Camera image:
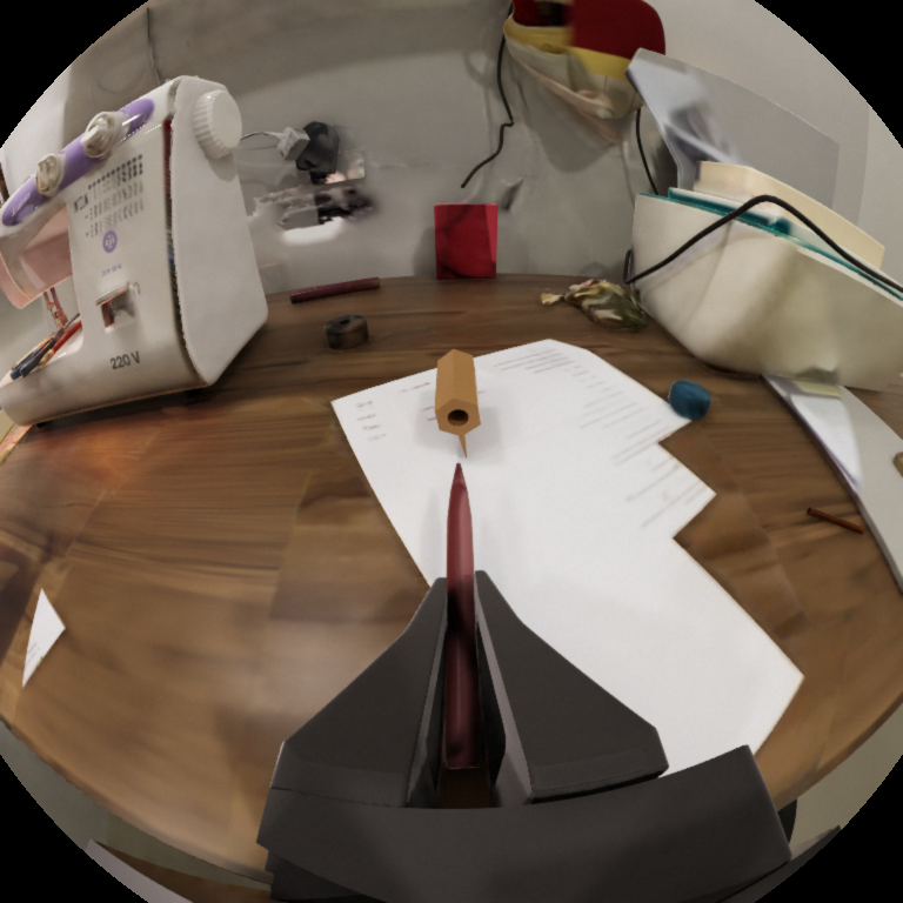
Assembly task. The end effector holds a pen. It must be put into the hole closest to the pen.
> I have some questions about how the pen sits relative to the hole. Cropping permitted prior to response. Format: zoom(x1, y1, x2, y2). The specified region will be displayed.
zoom(360, 360, 530, 530)
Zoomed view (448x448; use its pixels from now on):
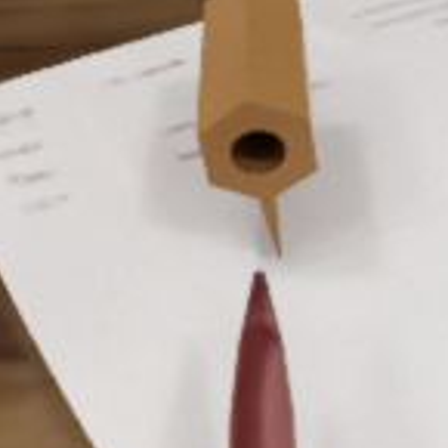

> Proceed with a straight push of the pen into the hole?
Yes. It's lined up and straight, so guide it straight in.

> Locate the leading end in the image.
[259, 273]

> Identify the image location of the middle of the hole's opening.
[258, 152]

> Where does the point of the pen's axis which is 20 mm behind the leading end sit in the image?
[261, 367]

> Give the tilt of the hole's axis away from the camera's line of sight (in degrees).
37

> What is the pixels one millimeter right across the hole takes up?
5.4

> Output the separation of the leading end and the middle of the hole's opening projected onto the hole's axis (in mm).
32.8

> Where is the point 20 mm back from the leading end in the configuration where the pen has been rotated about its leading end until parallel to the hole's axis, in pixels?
[261, 367]

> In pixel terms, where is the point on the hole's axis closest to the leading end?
[260, 274]
